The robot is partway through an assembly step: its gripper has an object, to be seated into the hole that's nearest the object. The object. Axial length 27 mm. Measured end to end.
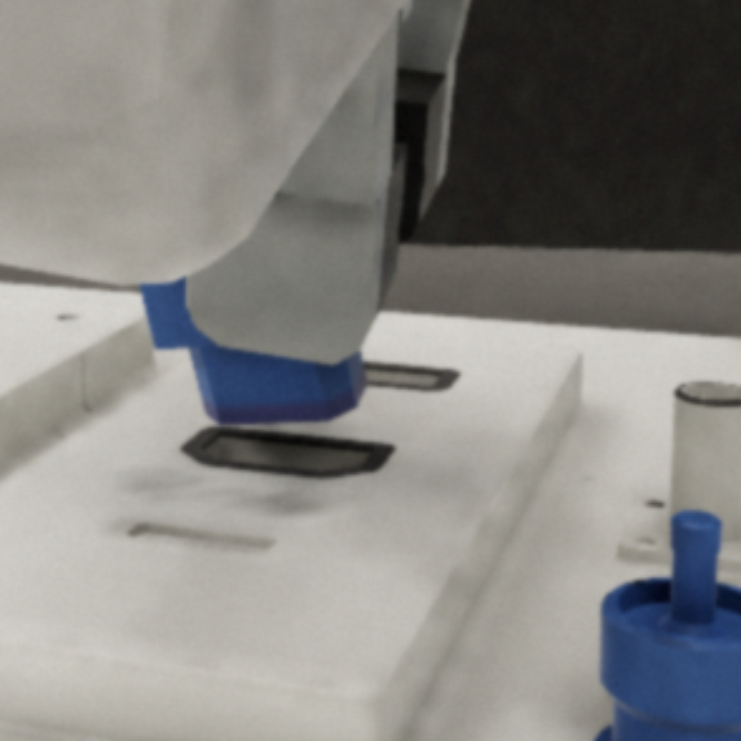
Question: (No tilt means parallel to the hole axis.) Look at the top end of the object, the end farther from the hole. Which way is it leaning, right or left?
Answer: Left

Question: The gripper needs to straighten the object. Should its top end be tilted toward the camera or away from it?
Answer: away

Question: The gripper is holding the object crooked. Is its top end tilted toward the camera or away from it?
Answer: toward
